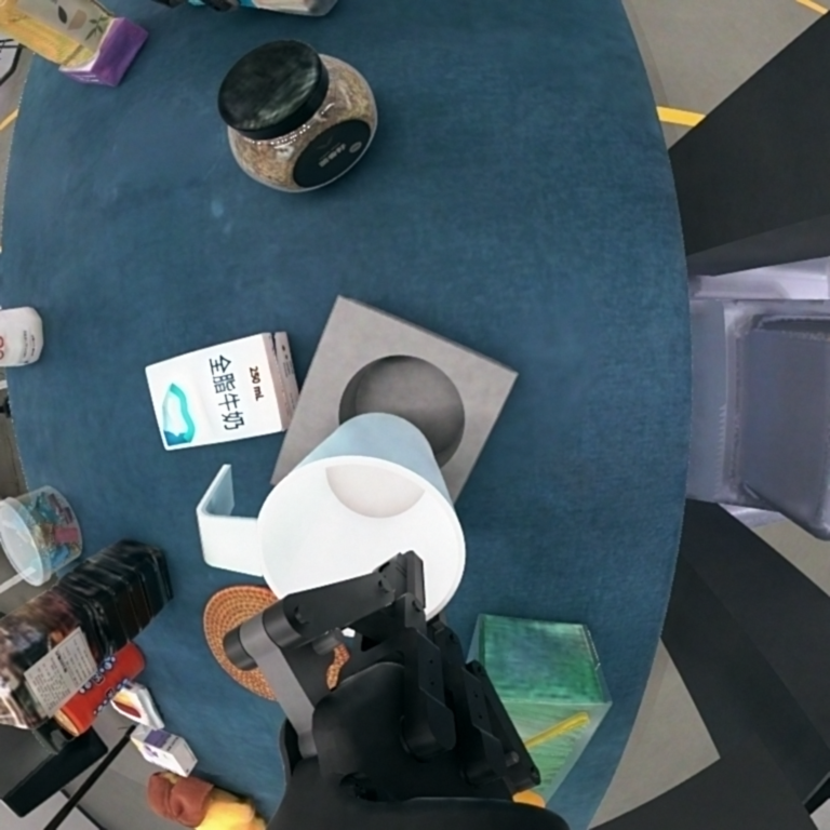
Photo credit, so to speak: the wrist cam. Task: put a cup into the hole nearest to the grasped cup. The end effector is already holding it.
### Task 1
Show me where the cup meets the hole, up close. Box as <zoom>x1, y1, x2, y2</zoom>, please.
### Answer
<zoom>220, 290, 530, 600</zoom>
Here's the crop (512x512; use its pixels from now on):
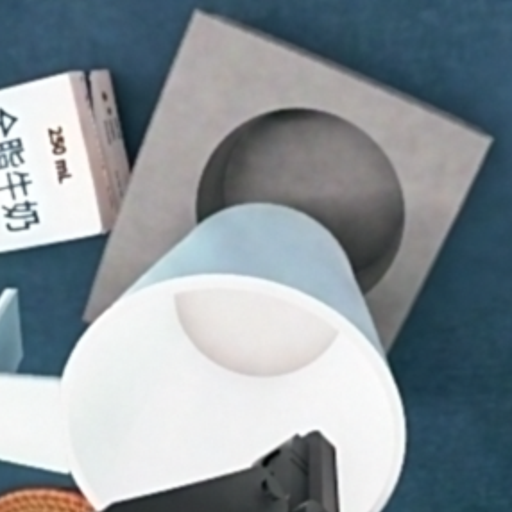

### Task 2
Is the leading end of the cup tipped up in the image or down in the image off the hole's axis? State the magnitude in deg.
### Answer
up, 1°

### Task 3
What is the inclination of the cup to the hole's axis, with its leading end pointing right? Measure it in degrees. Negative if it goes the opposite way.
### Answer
-7

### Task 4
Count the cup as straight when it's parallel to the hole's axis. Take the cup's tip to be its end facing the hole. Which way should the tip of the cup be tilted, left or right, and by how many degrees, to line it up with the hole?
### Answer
Right, 7 degrees

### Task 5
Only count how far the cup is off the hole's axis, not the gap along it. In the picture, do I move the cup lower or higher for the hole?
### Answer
Move it higher in the picture.
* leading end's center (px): (261, 294)
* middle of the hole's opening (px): (297, 214)
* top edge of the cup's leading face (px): (259, 203)
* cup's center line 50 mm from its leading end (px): (248, 351)
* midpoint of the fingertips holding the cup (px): (311, 481)
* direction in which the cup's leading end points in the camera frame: [-0.01, -0.21, 0.98]
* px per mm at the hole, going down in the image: 2.8

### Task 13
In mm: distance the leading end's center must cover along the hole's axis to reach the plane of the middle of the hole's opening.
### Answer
Hard to tell from nearly end-on: probably 0 to 17 mm. A side view would help.
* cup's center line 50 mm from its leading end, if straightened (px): (225, 348)
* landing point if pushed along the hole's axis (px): (263, 290)
